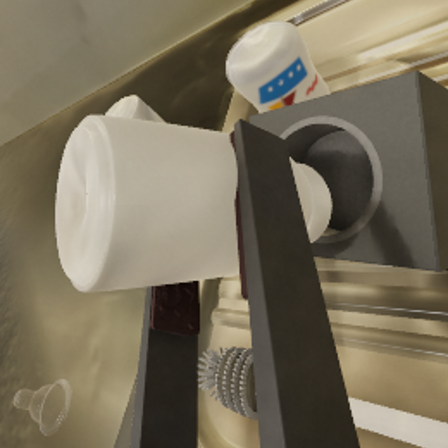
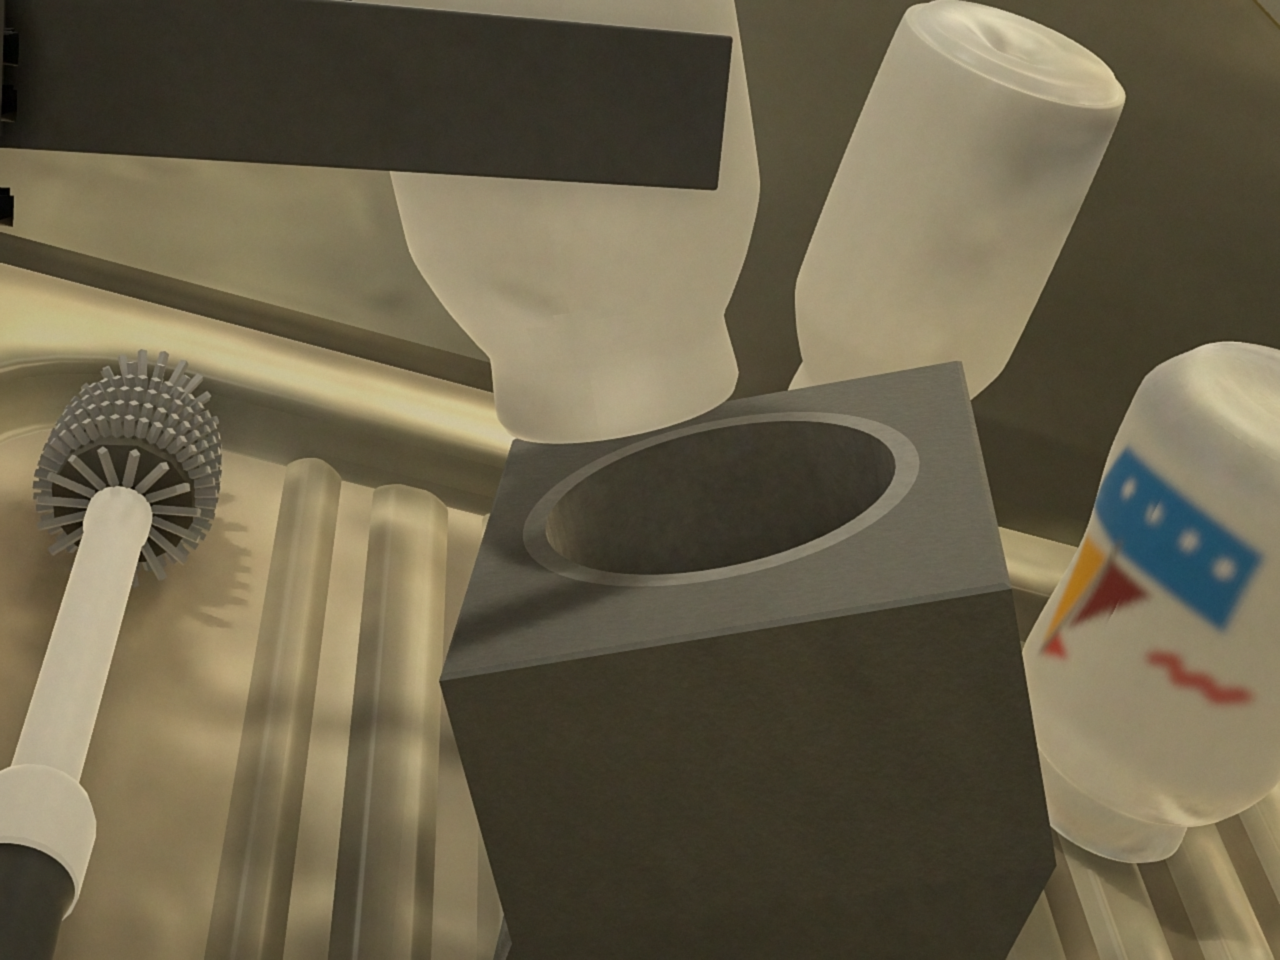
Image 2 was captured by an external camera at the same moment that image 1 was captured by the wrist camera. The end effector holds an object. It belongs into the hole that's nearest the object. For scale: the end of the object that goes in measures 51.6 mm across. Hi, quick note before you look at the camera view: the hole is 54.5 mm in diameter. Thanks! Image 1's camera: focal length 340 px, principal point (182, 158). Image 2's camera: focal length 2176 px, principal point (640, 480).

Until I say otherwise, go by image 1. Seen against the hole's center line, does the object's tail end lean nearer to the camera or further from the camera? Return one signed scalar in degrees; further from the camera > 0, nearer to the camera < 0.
5
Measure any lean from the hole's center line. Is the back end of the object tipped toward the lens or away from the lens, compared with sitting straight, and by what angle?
Away from the lens, 5°
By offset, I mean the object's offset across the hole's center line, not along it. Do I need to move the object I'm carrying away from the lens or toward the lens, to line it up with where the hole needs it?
I need to move it away from the lens.
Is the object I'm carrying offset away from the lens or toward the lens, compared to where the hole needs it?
It's offset toward the lens.
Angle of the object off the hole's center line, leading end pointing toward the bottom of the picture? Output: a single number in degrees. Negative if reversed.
1
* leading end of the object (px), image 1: (296, 203)
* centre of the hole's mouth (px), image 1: (314, 178)
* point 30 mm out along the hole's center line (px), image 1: (277, 176)
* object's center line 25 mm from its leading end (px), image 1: (256, 203)
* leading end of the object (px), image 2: (619, 405)
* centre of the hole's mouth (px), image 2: (719, 492)
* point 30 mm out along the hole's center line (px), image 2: (679, 310)
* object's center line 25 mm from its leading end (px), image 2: (589, 244)
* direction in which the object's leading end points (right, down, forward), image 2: [0.18, 0.94, 0.29]
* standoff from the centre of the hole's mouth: 16.9 mm
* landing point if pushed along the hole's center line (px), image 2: (643, 506)
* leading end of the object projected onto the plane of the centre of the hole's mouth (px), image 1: (316, 203)
